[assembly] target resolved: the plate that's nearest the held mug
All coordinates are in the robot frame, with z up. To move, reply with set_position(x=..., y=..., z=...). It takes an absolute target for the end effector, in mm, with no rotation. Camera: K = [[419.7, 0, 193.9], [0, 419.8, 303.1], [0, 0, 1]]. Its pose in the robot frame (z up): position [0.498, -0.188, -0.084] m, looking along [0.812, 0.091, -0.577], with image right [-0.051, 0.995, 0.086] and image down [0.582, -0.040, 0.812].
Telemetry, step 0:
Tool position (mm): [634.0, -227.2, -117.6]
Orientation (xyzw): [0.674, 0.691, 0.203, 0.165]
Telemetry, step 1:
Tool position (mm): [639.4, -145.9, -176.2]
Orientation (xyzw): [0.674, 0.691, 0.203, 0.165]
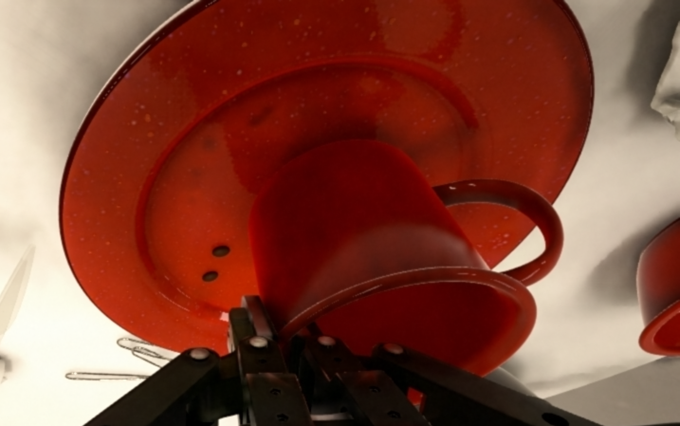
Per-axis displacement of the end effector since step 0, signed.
[5.4, 81.3, -58.6]
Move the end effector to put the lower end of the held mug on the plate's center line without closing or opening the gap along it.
set_position(x=661.1, y=-147.0, z=-176.2)
